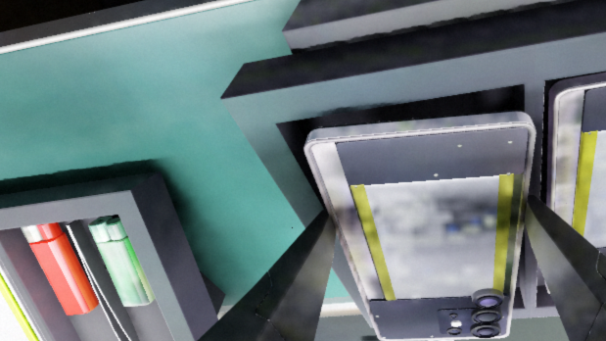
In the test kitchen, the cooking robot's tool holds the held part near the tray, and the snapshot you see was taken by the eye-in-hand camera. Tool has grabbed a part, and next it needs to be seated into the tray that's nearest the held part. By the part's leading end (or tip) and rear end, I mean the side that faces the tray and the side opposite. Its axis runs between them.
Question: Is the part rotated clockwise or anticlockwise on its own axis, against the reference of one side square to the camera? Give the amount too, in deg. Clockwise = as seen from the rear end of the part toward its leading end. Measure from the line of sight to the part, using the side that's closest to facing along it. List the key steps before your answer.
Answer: Across its leading end, its midline runs from (354, 258) to (514, 249)
Square to the camera, that would run from (353, 256) to (514, 251)
So it's rolled about 2° anticlockwise
Final answer: anticlockwise, 2 deg
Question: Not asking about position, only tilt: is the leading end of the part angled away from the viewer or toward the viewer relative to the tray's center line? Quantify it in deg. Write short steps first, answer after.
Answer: If it were straight, the part would be seen about 61° from end-on
It's seen about 59° from end-on
Its rear end leans 61 - 59 = 2° toward the viewer, so its leading end points away from the viewer
Final answer: away, 2 deg
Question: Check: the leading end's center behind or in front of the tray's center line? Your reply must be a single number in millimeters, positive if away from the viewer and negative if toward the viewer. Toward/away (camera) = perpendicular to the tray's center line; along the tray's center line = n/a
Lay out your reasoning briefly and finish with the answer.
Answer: Leading end at (432, 254), tray at (432, 240)
Gap along the axis ≈ 9.7 mm
Pushed straight in, it lands at (431, 236)
Its miss has a component of 4.2 px toward the viewer
Scale that way ≈ 1.1 px/mm
Offset = 4.2 / 1.1 = 3.8 mm
Final answer: -3.8
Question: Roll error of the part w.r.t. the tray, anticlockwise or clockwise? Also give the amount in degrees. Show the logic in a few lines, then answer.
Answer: Across its leading end, its midline runs from (354, 258) to (514, 249)
Matched to the tray, that would run from (355, 262) to (514, 245)
So it's rolled about 5° clockwise
Final answer: clockwise, 5 deg
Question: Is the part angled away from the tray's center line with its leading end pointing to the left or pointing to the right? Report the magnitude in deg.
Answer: 0 deg
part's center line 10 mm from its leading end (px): (433, 274)
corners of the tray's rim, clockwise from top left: (273, 123), (525, 83), (525, 309), (385, 318)
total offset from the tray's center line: 3.8 mm
